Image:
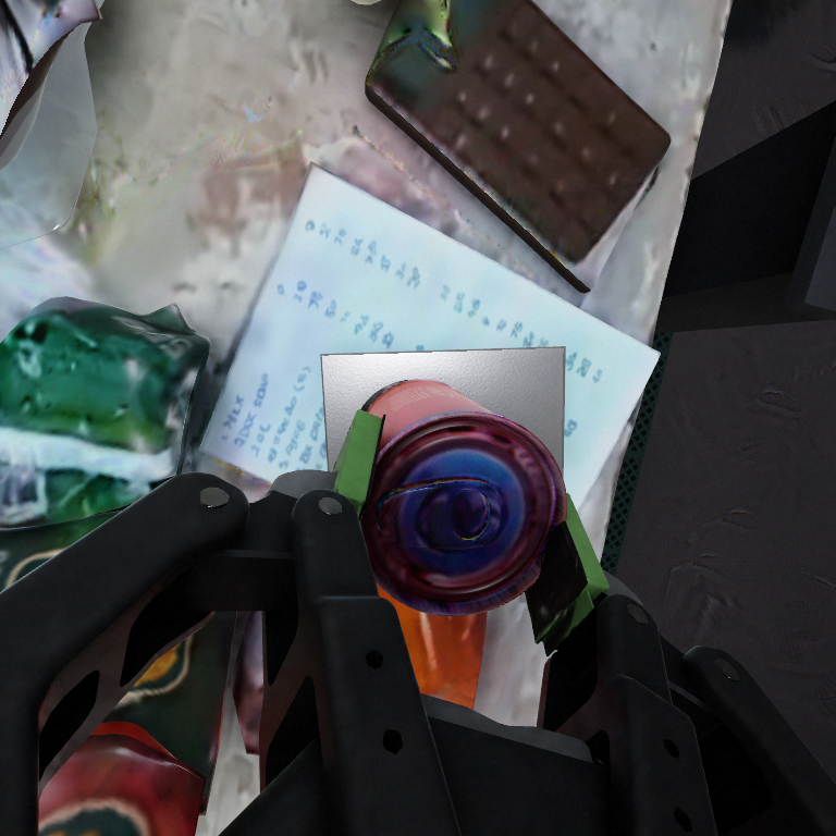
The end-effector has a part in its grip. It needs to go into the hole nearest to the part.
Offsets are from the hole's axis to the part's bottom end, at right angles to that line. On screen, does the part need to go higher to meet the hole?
No
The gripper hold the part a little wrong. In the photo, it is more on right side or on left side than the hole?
Right side
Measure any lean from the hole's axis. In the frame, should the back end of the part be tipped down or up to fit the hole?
up
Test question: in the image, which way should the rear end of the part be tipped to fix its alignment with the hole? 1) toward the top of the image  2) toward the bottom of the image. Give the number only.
1
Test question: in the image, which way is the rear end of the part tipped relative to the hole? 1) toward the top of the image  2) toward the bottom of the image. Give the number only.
2
